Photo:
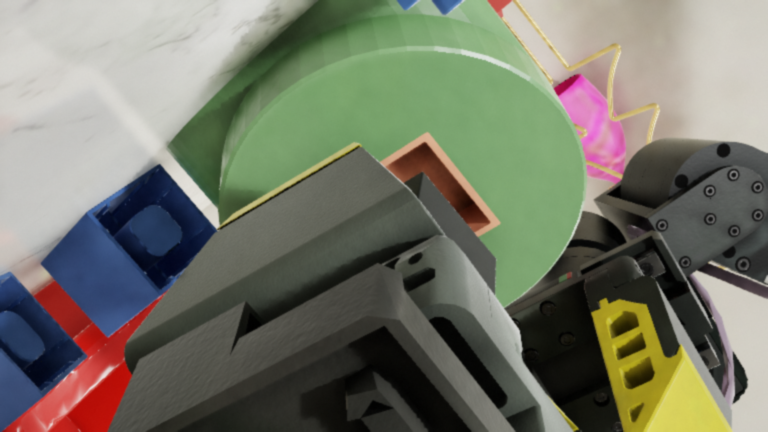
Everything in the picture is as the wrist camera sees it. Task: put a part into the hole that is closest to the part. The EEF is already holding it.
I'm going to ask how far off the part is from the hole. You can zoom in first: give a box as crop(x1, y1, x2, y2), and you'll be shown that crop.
crop(200, 30, 570, 400)
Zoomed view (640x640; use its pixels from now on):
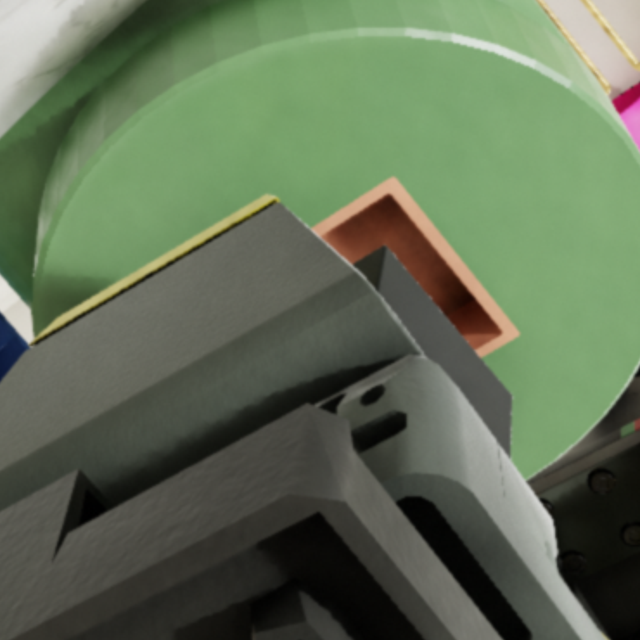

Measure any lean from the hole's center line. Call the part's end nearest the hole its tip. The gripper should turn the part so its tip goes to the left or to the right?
So the tip goes to the left.

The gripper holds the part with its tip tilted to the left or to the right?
The tip is tilted to the right.

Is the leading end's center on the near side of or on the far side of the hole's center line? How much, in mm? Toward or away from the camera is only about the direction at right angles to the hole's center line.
0 mm

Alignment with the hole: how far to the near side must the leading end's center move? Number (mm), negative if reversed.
0

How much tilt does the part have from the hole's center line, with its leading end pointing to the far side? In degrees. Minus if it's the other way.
7

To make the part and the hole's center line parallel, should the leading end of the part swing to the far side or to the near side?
near side

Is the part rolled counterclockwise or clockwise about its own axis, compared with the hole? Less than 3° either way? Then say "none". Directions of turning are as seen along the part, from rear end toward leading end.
counterclockwise

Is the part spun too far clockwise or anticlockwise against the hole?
anticlockwise

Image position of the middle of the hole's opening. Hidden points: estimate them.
(356, 322)

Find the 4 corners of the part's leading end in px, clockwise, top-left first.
(216, 344), (385, 243), (513, 396), (345, 482)

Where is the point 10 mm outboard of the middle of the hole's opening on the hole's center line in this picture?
(366, 364)

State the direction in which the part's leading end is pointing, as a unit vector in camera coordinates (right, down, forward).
[0.14, -0.56, 0.82]

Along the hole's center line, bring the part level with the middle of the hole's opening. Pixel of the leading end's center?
(354, 323)
